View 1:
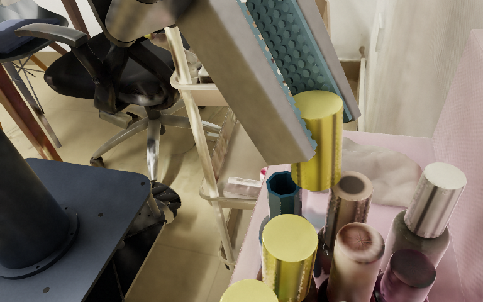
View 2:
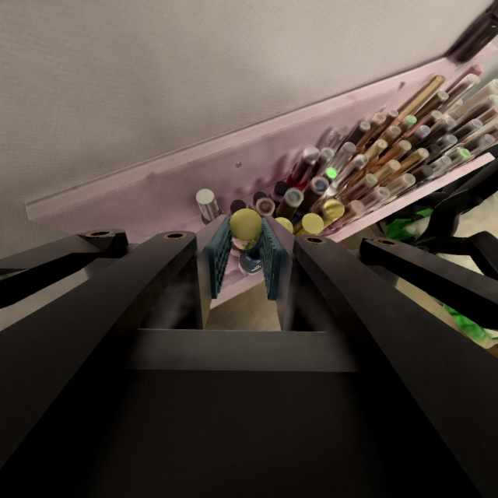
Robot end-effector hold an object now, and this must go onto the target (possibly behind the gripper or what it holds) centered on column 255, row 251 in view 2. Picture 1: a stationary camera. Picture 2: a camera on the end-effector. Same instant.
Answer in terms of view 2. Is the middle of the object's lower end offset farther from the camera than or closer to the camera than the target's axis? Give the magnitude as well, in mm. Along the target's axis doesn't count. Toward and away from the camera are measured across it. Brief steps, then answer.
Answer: View 2: bottom at (245, 237), target at (255, 251)
View 1: bottom at (315, 173), target at (283, 183)
Let g be the gap along the axis, d the offset away from view 2's camera, and s the offset to the right in view 2
s ≈ -10.9 mm
In view 2 it looks 7.8 mm out along the axis: 0.24 g + 0.96 d + 0.16 s = 7.8
In view 1 it looks 3.8 mm out along the axis: 0.67 g - 0.59 d - 0.45 s = 3.8
Solving: g = 5.8 mm, d = 8.5 mm
Answer: Farther, 8.5 mm
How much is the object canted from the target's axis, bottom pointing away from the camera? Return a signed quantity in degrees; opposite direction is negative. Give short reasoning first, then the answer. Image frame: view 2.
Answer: If it were straight, the object would be seen about 18° from end-on
It's seen about 13° from end-on
Its top leans 18 - 13 = 5° closer to the camera, so its bottom points farther from the camera
Answer: 5
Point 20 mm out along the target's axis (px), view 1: (282, 150)
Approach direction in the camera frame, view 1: [0.11, 0.74, 0.66]
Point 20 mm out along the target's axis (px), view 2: (257, 245)
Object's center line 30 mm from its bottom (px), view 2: (246, 226)
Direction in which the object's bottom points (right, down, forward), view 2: [-0.04, 0.16, 0.99]
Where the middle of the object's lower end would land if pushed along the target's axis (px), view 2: (245, 239)
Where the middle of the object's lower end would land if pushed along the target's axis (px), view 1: (315, 183)
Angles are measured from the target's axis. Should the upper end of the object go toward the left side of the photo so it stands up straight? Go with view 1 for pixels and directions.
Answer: No
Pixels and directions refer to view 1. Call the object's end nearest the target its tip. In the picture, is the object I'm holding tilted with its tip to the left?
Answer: No
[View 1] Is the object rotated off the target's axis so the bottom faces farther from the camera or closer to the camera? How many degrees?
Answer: Closer, 4°
